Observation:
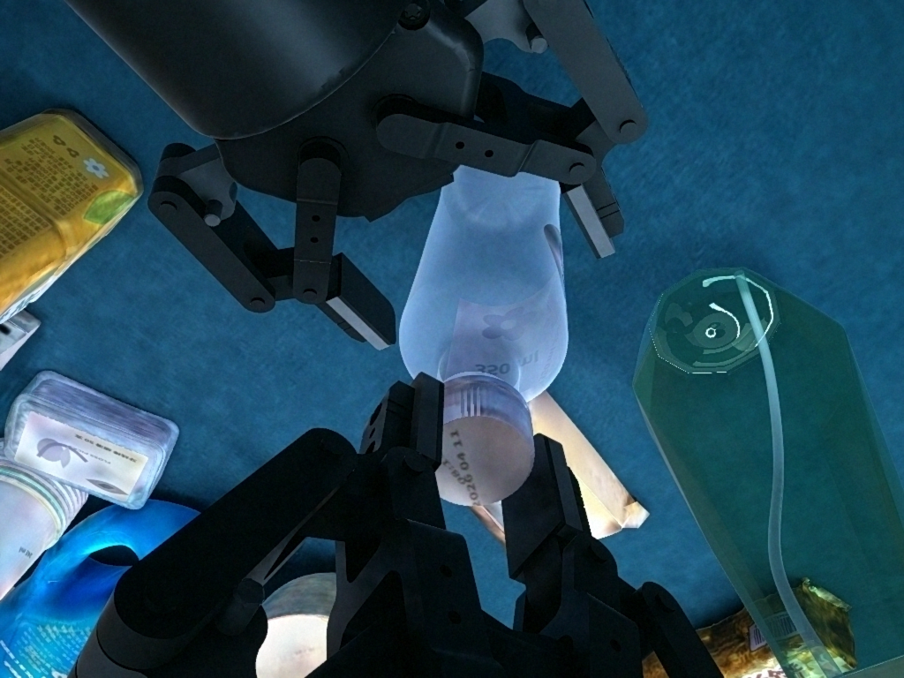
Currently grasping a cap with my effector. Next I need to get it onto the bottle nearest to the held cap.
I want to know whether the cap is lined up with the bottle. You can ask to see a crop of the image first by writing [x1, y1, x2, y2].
[390, 320, 590, 520]
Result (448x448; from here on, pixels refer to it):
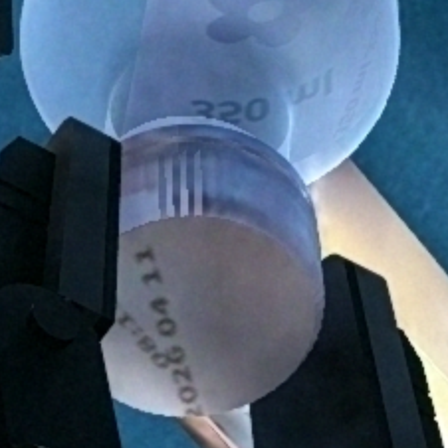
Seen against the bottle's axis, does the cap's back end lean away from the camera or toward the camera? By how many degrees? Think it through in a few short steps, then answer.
Leading end at [187, 234]
10 mm back along its center line: [191, 280]
If it were straight, that would be at [183, 287]
The difference has a component of 6.4 px toward the camera
At about 6.14 px/mm, that's 6.4 / 6.14 = 1.0 mm
Its back end leans asin(1.0 / 10) = 6° that way, so its leading end points away from the camera
Final answer: toward, 6°
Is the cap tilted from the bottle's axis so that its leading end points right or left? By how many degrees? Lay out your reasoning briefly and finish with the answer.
Leading end at [187, 234]
10 mm back along its center line: [191, 280]
If it were straight, that would be at [183, 287]
The difference has a component of 7.3 px right
At about 8.22 px/mm, that's 7.3 / 8.22 = 0.9 mm
Its back end leans asin(0.9 / 10) = 5° that way, so its leading end points left
Final answer: left, 5°
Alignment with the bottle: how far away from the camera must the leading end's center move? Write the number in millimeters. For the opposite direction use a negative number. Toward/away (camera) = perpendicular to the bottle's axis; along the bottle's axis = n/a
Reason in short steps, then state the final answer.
Leading end at [187, 234], bottle at [190, 193]
Gap along the axis ≈ 5.8 mm
Pushed straight on, it lands at [189, 205]
Its miss has a component of 12.0 px away from the camera
Scale that way ≈ 5.98 px/mm
Offset = 12.0 / 5.98 = 2.0 mm
Final answer: -2.0
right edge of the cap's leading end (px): [316, 237]
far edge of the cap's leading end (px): [181, 337]
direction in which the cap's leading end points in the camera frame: [-0.02, -0.46, 0.89]
